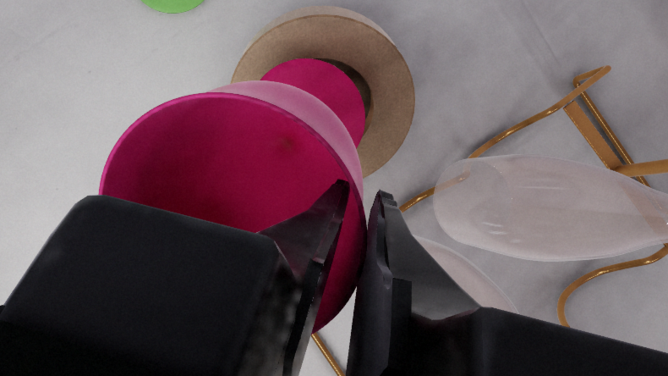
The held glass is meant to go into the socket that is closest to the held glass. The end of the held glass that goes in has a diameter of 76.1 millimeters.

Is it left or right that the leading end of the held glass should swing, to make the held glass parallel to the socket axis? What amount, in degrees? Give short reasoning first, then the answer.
Leading end at [305, 118]
50 mm back along its center line: [291, 137]
If it were straight, that would be at [304, 155]
The difference has a component of 12.5 px left
At about 1.84 px/mm, that's 12.5 / 1.84 = 6.8 mm
Its tail end leans asin(6.8 / 50) = 8° that way, so its leading end points right
=> left, 8°
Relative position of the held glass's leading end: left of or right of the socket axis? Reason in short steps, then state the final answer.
Leading end at [305, 118], socket at [319, 110]
Gap along the axis ≈ 42.5 mm
Pushed straight in, it lands at [305, 94]
Its miss has a component of 14.0 px left
Scale that way ≈ 1.37 px/mm
Offset = 14.0 / 1.37 = 10.2 mm
=> left
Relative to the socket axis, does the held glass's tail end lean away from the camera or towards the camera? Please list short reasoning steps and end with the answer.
Leading end at [305, 118]
50 mm back along its center line: [291, 137]
If it were straight, that would be at [304, 155]
The difference has a component of 17.3 px towards the camera
At about 1.64 px/mm, that's 17.3 / 1.64 = 10.5 mm
Its tail end leans asin(10.5 / 50) = 12° that way, so its leading end points away from the camera
=> towards
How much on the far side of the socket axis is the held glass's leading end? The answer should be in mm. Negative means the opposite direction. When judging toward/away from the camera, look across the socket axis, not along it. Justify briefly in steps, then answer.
Leading end at [305, 118], socket at [319, 110]
Gap along the axis ≈ 42.5 mm
Pushed straight in, it lands at [305, 94]
Its miss has a component of 16.0 px towards the camera
Scale that way ≈ 1.28 px/mm
Offset = 16.0 / 1.28 = 12.5 mm
=> -12.5
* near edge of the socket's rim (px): [319, 58]
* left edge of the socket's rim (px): [267, 112]
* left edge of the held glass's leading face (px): [248, 118]
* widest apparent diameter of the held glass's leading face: 118 px
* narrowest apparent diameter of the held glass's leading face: 114 px
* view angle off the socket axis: 23°
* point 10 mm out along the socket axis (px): [320, 115]
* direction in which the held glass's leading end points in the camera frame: [0.21, -0.28, 0.94]
